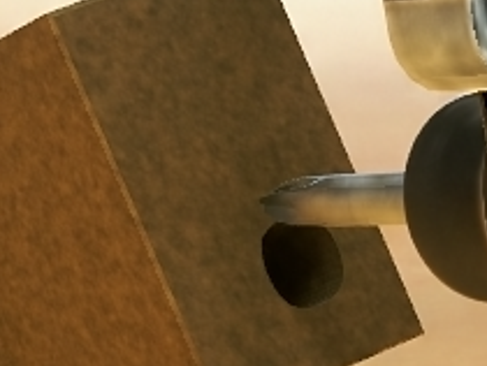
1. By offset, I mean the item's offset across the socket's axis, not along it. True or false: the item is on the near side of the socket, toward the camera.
True
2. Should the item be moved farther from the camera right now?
Yes
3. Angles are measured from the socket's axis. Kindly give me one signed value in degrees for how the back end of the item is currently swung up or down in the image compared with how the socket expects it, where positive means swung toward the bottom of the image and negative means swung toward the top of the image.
+14°
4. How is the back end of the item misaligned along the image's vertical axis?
Tilted down
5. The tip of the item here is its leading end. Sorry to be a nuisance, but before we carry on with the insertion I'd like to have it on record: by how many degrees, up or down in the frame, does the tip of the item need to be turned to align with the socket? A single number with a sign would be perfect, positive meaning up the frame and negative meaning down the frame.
-14°
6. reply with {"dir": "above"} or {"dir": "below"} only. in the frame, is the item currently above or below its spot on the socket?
{"dir": "above"}
